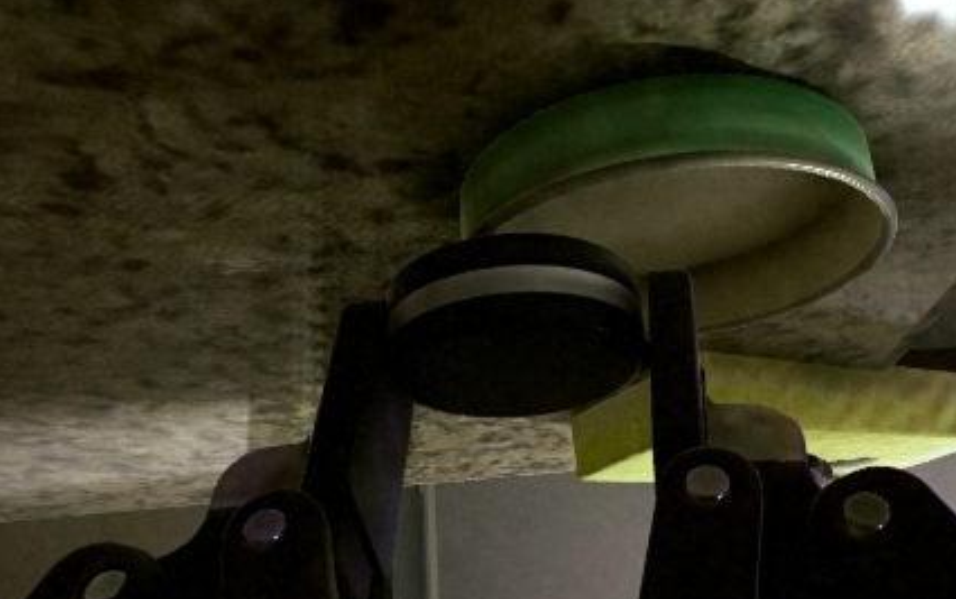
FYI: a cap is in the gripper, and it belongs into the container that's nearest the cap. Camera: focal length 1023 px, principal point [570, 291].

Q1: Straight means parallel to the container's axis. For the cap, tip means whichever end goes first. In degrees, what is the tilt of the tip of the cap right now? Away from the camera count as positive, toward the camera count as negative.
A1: +4.8°
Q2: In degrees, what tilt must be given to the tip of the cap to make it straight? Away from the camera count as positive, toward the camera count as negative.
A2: -4.8°
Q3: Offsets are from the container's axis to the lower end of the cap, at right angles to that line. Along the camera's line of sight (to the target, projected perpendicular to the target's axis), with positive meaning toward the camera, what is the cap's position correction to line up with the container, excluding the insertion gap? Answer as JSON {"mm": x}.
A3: {"mm": -8}
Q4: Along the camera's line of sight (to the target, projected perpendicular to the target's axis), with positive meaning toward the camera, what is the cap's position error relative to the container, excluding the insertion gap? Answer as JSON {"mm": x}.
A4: {"mm": 8}
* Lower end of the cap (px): [513, 294]
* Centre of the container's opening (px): [672, 270]
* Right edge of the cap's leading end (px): [637, 280]
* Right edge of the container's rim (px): [881, 247]
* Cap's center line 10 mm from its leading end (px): [516, 351]
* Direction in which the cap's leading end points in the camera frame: [-0.08, -0.89, 0.45]
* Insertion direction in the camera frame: [-0.09, -0.92, 0.37]
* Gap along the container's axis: 5 mm
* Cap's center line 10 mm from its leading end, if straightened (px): [517, 353]
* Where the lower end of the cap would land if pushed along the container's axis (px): [511, 267]
